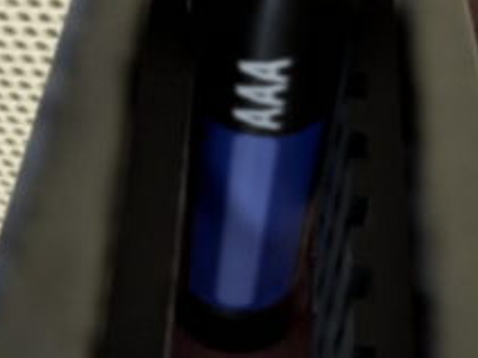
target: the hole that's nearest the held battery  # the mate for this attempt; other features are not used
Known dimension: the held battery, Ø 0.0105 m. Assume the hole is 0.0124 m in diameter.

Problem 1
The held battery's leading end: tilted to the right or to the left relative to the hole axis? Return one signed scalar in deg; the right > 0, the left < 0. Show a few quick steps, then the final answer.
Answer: Leading end at (237, 259)
30 mm back along its center line: (266, 42)
If it were straight, that would be at (295, 60)
The difference has a component of 33.3 px to the left
At about 15.5 px/mm, that's 33.3 / 15.5 = 2.1 mm
Its tail end leans asin(2.1 / 30) = 4° that way, so its leading end points to the right
Final answer: 4
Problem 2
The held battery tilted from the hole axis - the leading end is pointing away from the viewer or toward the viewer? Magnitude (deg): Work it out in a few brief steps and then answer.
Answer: Leading end at (237, 259)
30 mm back along its center line: (266, 42)
If it were straight, that would be at (295, 60)
The difference has a component of 9.7 px away from the viewer
At about 13.03 px/mm, that's 9.7 / 13.03 = 0.7 mm
Its tail end leans asin(0.7 / 30) = 1° that way, so its leading end points toward the viewer
Final answer: 1° toward
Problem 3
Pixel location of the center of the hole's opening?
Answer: (235, 276)
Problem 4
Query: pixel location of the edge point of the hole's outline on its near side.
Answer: (214, 349)
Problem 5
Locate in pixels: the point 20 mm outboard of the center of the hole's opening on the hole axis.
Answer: (270, 160)
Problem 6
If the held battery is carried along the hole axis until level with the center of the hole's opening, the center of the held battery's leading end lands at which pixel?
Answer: (233, 274)
